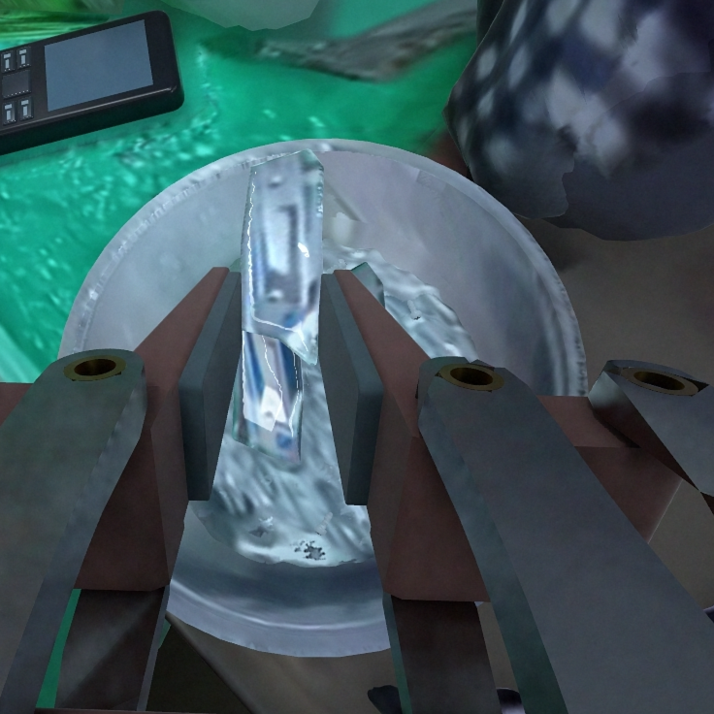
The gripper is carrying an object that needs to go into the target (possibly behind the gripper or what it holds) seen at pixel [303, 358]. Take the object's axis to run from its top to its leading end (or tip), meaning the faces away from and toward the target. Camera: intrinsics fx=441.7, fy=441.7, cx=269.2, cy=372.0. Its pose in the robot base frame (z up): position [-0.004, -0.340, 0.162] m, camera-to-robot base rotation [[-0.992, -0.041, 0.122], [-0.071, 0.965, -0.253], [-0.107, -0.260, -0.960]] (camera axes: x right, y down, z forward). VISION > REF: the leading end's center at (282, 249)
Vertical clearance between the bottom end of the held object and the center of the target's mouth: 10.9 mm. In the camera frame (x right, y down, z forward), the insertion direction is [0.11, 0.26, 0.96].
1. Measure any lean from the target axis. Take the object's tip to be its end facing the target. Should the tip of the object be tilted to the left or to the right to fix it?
The tip should be tilted to the right.

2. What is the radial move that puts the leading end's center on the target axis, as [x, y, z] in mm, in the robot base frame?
[-6.8, 27.3, 0.0]

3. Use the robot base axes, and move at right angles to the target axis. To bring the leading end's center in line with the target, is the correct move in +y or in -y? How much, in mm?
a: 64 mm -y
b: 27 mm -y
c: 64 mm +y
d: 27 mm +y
d

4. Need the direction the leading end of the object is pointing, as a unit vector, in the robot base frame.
[0.12, -0.04, -0.99]

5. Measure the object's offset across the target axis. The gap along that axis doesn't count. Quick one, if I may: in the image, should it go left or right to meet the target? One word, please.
right

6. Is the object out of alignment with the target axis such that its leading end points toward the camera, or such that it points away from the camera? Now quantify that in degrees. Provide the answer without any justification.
away, 3°

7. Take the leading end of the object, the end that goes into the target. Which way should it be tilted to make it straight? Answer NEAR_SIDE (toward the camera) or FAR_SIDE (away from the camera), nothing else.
NEAR_SIDE

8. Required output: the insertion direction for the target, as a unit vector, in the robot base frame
[0.00, 0.00, -1.00]

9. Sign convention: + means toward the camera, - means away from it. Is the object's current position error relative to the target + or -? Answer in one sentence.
The error is -.
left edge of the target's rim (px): (67, 391)
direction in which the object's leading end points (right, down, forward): [-0.01, 0.22, 0.98]
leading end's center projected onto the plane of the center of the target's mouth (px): (285, 268)
